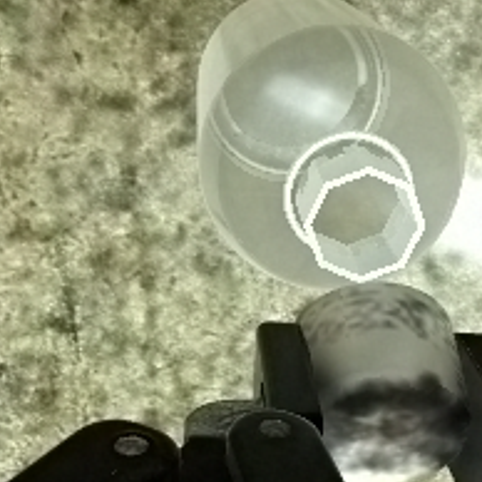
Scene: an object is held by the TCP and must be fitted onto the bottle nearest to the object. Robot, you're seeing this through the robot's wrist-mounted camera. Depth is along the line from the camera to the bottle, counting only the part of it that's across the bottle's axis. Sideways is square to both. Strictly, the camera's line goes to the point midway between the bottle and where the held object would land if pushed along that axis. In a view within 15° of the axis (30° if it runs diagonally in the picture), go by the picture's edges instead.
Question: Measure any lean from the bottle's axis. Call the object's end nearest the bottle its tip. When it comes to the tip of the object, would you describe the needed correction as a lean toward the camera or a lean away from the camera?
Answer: Away
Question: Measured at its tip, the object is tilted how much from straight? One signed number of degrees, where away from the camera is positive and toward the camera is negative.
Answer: -19°
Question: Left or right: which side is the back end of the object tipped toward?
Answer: Left
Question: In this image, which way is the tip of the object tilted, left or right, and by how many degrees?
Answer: Right, 11 degrees
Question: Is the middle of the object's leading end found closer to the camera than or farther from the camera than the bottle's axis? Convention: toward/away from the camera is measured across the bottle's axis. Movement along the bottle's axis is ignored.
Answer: Farther
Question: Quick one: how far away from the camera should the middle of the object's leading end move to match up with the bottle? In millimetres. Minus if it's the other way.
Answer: -12.2
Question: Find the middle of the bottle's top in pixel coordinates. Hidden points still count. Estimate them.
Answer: (364, 226)
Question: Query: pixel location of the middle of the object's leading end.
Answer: (369, 341)
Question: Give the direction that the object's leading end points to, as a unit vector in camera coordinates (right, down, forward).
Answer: [0.03, -0.69, 0.73]
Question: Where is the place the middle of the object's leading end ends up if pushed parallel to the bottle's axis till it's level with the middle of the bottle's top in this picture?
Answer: (351, 296)
